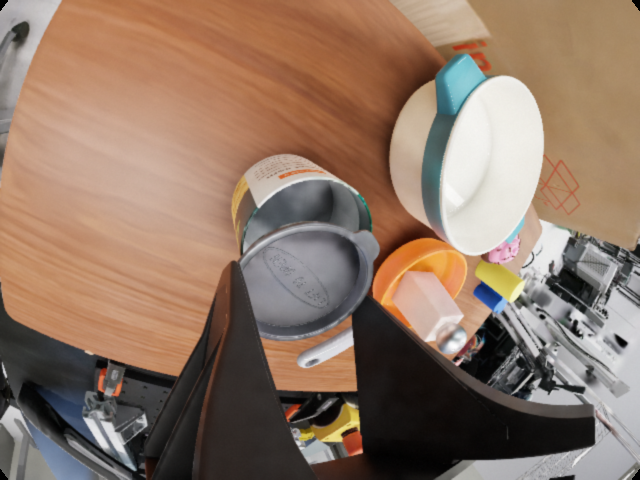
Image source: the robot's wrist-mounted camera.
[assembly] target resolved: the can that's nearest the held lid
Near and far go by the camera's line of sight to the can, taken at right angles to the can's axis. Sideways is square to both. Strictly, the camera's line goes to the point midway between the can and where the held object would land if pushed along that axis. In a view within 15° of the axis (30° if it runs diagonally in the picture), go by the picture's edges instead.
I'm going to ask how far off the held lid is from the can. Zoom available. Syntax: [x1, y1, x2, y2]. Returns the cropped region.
[170, 140, 450, 420]
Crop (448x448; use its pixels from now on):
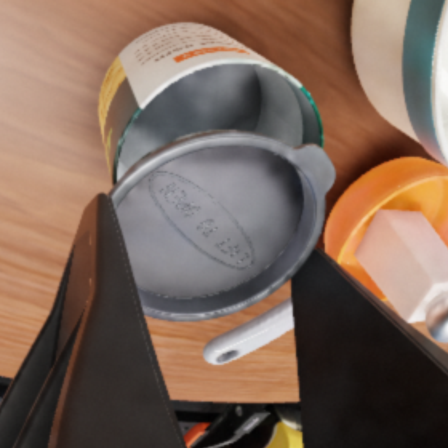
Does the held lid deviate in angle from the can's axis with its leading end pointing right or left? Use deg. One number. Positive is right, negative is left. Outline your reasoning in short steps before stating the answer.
Leading end at (207, 224)
10 mm back along its center line: (217, 248)
If it were straight, that would be at (219, 245)
The difference has a component of 2.5 px left
At about 3.76 px/mm, that's 2.5 / 3.76 = 0.7 mm
Its back end leans asin(0.7 / 10) = 4° that way, so its leading end points right
So: 4
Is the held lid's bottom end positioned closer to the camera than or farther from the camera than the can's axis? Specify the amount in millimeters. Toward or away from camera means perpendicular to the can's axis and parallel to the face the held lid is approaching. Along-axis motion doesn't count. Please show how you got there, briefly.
Leading end at (207, 224), can at (226, 171)
Gap along the axis ≈ 5.5 mm
Pushed straight in, it lands at (202, 214)
Its miss has a component of 24.4 px farther from the camera
Scale that way ≈ 2.81 px/mm
Offset = 24.4 / 2.81 = 8.7 mm
So: Farther, 8.7 mm
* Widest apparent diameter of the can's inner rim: 218 px
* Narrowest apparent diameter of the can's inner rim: 179 px
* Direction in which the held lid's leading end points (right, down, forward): [-0.31, -0.51, 0.80]
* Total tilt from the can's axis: 4°
